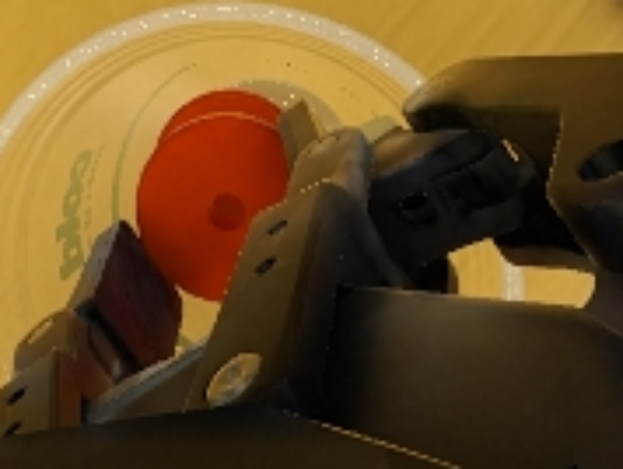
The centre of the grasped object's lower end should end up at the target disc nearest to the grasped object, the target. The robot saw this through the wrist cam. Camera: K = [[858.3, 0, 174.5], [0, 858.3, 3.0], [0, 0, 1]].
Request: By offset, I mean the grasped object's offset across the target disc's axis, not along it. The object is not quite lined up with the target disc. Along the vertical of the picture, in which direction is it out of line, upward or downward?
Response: Downward
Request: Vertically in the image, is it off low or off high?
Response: Low
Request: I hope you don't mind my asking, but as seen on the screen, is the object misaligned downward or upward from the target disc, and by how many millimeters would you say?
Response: Downward, 1.5 mm
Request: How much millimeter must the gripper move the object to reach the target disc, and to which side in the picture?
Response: 3.0 mm to the left
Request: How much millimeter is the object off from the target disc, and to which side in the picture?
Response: 3.0 mm to the right
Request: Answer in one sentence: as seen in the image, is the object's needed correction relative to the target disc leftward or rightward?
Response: Its needed correction is leftward.
